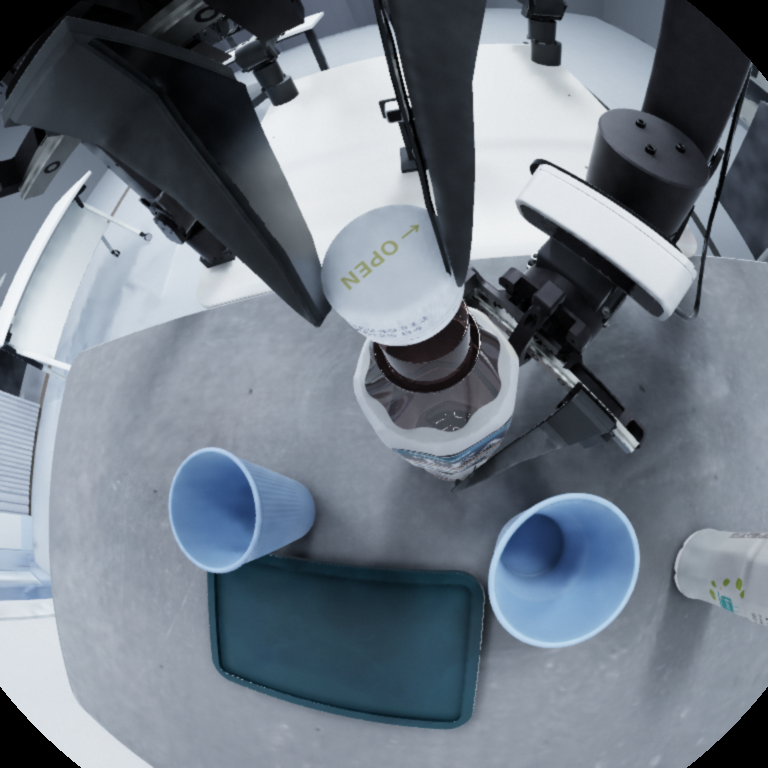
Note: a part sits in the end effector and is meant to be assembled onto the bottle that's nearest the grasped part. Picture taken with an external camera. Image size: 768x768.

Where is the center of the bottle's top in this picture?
[420, 317]
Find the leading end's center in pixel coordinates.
[403, 288]
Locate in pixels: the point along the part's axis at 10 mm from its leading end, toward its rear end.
[390, 267]
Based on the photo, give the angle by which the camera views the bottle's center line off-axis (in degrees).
31
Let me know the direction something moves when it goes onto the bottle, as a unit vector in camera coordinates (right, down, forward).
[0.23, 0.31, 0.92]
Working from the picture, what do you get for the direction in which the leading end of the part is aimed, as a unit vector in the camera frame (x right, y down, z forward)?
[0.32, 0.21, 0.92]
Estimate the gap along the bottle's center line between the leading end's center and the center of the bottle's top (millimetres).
5
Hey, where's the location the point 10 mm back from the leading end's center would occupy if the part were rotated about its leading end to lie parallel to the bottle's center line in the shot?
[394, 263]
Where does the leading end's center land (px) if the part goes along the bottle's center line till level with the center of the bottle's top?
[407, 300]
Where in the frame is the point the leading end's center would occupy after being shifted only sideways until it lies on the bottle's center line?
[416, 306]
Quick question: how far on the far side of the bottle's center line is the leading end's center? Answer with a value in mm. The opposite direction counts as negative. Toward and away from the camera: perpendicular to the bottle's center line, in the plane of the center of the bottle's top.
6
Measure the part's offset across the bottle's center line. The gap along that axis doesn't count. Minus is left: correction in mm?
2 mm
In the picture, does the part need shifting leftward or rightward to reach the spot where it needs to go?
It needs shifting rightward.
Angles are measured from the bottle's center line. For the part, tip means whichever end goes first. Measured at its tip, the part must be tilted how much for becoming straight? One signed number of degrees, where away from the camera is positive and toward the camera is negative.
-4°
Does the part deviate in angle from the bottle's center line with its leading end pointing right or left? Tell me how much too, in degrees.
7° right
